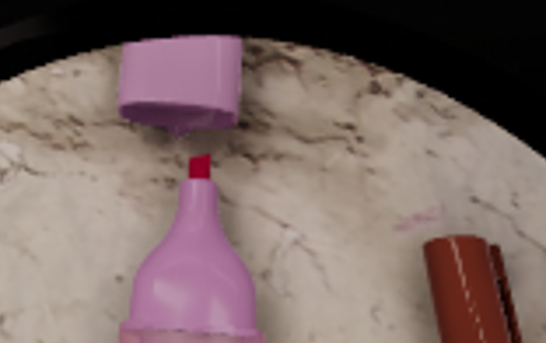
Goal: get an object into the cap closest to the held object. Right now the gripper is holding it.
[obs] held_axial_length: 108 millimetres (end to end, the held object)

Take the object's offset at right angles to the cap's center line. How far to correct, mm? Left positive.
5.0 mm

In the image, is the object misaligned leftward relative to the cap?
No

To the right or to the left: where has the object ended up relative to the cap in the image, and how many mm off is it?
To the right, 5.0 mm
